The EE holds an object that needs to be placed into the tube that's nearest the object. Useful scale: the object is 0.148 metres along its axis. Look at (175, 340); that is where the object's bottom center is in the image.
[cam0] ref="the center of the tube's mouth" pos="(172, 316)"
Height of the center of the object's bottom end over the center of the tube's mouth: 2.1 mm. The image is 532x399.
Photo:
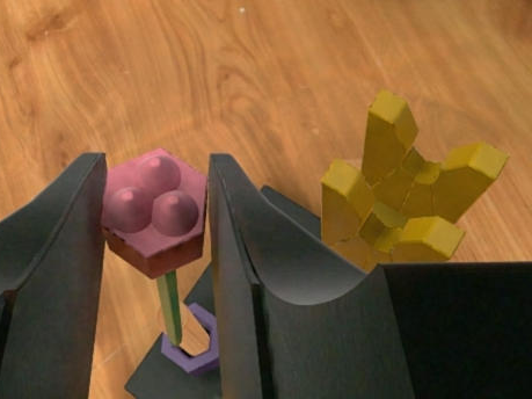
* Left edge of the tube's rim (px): (158, 316)
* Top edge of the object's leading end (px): (175, 334)
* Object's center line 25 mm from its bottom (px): (173, 326)
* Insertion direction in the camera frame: [0.11, 0.42, 0.90]
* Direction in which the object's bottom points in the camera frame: [-0.01, 0.46, 0.89]
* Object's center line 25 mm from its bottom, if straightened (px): (164, 330)
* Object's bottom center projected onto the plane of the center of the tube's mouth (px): (176, 341)
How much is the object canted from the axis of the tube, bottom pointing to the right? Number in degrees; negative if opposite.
-7
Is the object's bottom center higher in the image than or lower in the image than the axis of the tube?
Lower
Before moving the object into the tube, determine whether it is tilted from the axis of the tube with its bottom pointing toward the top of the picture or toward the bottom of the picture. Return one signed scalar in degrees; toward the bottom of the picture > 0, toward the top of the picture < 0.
2
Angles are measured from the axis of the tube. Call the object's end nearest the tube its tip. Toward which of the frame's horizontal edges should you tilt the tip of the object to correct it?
Toward the top edge
